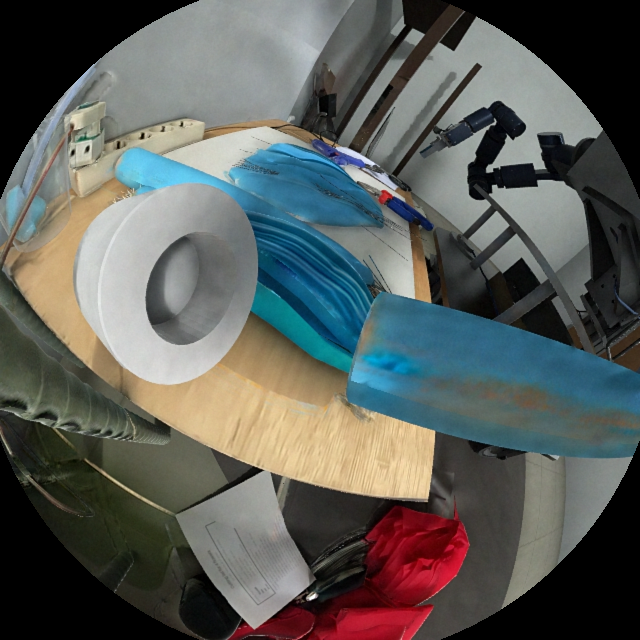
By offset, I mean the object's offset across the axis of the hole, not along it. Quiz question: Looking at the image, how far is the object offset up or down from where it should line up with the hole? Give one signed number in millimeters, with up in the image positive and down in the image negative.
-1 mm
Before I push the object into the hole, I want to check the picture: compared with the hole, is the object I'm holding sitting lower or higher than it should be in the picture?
lower
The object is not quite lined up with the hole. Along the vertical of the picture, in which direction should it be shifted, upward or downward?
Upward
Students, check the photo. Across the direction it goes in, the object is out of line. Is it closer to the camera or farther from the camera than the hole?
Farther
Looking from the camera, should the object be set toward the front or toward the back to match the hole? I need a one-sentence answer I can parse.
It should be set toward the front.
